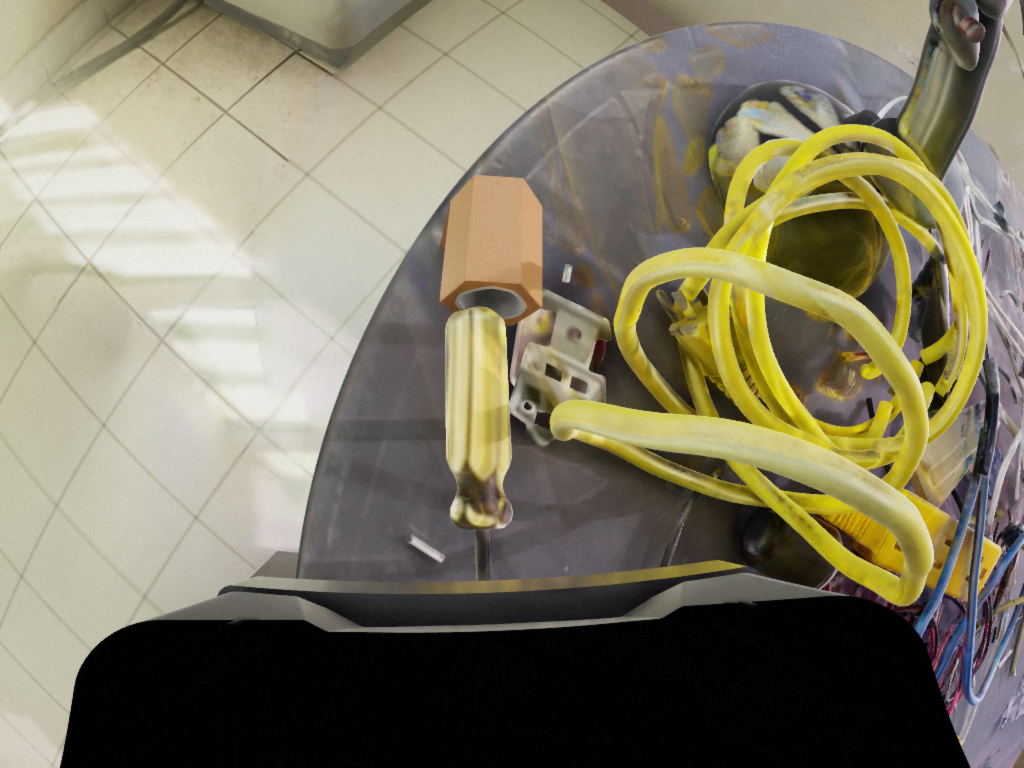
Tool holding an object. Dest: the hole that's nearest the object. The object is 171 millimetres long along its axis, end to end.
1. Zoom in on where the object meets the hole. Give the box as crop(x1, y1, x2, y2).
crop(320, 240, 620, 540)
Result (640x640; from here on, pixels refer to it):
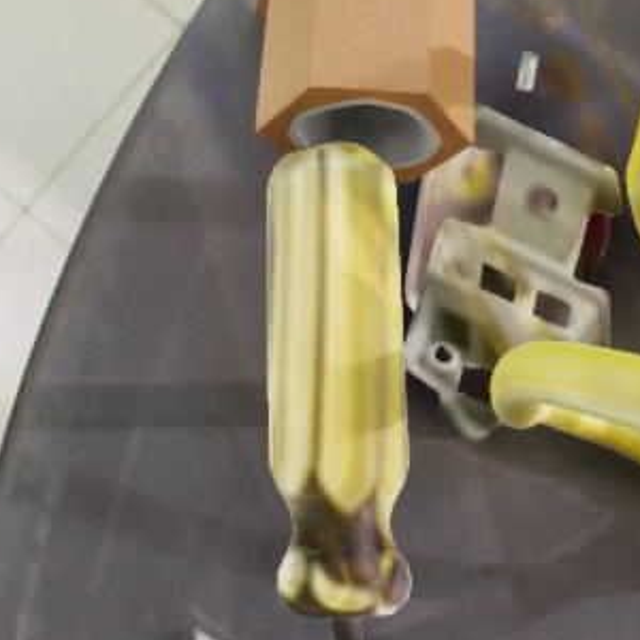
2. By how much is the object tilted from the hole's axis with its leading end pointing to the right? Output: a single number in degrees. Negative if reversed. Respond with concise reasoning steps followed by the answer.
Leading end at (330, 154)
50 mm back along its center line: (341, 501)
If it were straight, that would be at (311, 500)
The difference has a component of 29.8 px to the right
At about 7.71 px/mm, that's 29.8 / 7.71 = 3.9 mm
Its back end leans asin(3.9 / 50) = 4° that way, so its leading end points to the left
Final answer: -4
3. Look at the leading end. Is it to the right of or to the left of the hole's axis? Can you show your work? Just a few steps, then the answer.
Leading end at (330, 154), hole at (364, 138)
Gap along the axis ≈ 3.0 mm
Pushed straight in, it lands at (332, 136)
Its miss has a component of 32.6 px to the left
Scale that way ≈ 6.88 px/mm
Offset = 32.6 / 6.88 = 4.7 mm
Final answer: left
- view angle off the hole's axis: 61 degrees
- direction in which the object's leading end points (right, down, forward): [-0.05, -0.95, 0.32]
